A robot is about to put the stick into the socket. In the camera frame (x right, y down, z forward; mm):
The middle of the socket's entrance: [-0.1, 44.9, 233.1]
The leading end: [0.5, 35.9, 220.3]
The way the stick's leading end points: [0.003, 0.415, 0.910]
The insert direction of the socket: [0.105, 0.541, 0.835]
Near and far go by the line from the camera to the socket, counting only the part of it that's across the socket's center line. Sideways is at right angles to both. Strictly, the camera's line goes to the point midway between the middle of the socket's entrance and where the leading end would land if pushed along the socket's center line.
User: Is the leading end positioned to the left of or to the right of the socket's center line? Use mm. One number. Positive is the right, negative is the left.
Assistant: 2
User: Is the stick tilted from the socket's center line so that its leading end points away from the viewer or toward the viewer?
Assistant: Away
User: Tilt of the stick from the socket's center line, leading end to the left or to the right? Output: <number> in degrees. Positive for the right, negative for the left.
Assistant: -4
